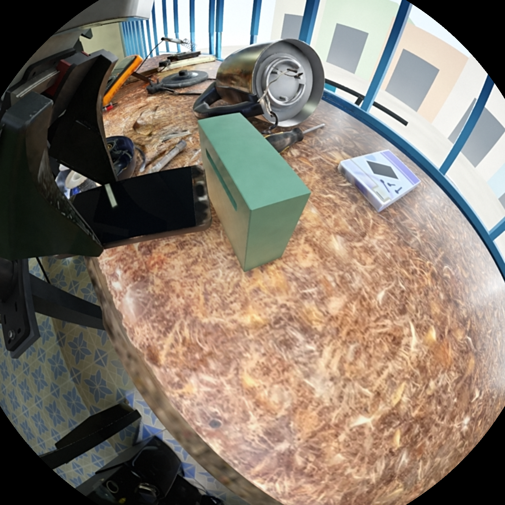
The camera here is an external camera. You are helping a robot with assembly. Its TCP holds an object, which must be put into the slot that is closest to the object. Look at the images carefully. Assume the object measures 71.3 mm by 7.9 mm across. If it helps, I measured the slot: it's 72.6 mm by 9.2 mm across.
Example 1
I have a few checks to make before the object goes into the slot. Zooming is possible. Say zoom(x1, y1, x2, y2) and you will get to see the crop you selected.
zoom(70, 90, 300, 320)
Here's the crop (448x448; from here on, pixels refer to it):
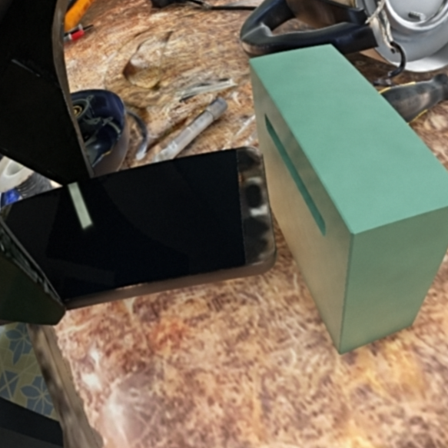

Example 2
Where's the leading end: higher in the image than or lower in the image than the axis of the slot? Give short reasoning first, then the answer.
Leading end at (269, 200), slot at (290, 167)
Gap along the axis ≈ 10.5 mm
Pushed straight in, it lands at (292, 192)
Its miss has a component of 25.3 px toward the bottom of the picture
Scale that way ≈ 2.38 px/mm
Offset = 25.3 / 2.38 = 10.6 mm
Final answer: lower

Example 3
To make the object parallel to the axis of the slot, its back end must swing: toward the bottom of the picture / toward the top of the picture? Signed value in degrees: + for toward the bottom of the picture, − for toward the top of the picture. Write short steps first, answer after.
Leading end at (269, 200)
50 mm back along its center line: (154, 219)
If it were straight, that would be at (156, 239)
The difference has a component of 19.1 px toward the top of the picture
At about 2.35 px/mm, that's 19.1 / 2.35 = 8.1 mm
Its back end leans asin(8.1 / 50) = 9° that way, so its leading end points toward the bottom of the picture
Final answer: +9

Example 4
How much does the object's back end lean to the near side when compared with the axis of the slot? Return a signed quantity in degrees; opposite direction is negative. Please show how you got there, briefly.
If it were straight, the object would be seen about 82° from end-on
It's seen about 89° from end-on
Its back end leans 89 - 82 = 7° to the far side, so its leading end points to the near side
Final answer: -7

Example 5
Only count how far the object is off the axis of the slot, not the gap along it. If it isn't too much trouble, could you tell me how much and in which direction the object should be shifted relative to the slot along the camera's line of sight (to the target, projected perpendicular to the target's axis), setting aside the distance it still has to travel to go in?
10.6 mm toward the camera

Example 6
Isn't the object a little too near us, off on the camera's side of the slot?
No
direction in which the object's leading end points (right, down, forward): [0.97, -0.16, 0.20]
